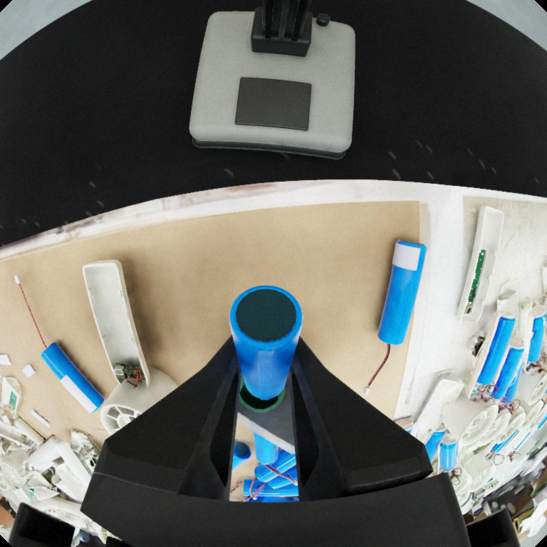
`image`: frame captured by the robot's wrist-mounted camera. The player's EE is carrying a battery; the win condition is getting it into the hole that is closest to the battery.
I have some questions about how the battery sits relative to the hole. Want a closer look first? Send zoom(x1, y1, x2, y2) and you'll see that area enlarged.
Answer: zoom(180, 270, 340, 430)
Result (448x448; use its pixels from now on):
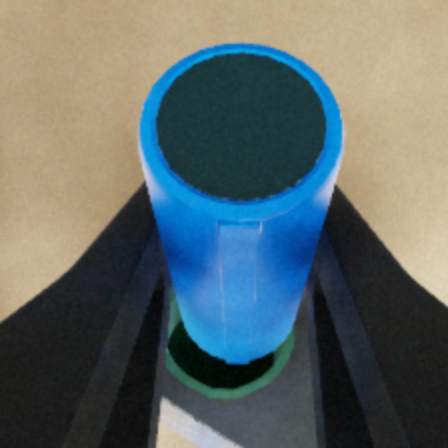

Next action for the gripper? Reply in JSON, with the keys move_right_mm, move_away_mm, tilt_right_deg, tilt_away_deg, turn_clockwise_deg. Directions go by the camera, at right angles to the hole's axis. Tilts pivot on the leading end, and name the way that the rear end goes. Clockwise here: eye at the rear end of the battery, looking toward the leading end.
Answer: {"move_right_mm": -1.7, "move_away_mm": -4.4, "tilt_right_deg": 3, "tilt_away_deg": 2, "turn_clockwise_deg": 0}

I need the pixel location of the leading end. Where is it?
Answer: (238, 310)

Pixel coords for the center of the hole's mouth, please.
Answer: (224, 330)

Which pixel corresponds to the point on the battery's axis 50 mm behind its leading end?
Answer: (239, 213)

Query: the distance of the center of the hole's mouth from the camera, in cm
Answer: 14.6 cm

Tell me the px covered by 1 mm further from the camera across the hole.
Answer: 4.8

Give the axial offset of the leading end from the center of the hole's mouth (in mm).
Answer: 1.4 mm

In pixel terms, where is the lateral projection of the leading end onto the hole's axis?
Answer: (225, 328)

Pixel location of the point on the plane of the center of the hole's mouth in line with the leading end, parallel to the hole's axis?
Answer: (238, 312)

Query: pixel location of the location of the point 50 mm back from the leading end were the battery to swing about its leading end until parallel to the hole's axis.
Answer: (263, 203)
